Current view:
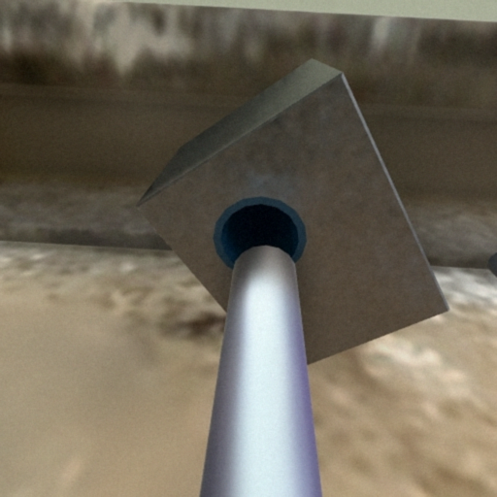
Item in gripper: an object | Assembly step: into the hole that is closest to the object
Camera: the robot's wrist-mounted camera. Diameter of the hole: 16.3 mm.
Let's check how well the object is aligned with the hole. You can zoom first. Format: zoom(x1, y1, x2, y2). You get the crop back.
zoom(70, 160, 360, 450)
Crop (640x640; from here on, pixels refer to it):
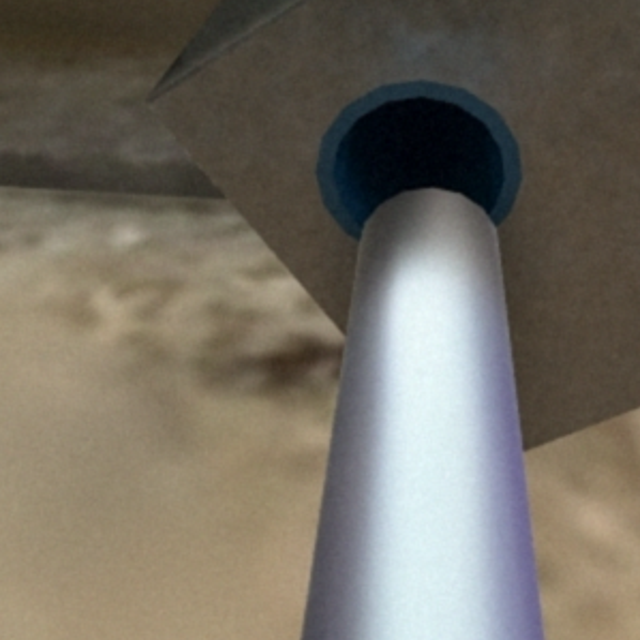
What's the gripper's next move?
It's lined up and straight, so guide it straight in.
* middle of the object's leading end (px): x=429, y=247
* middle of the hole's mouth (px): x=418, y=175
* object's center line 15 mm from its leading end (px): x=427, y=379
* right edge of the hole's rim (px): x=504, y=176
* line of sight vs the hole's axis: 29 deg
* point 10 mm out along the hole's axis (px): x=417, y=233
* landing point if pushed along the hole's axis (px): x=429, y=169
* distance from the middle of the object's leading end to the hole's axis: 1 mm
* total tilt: 0 deg
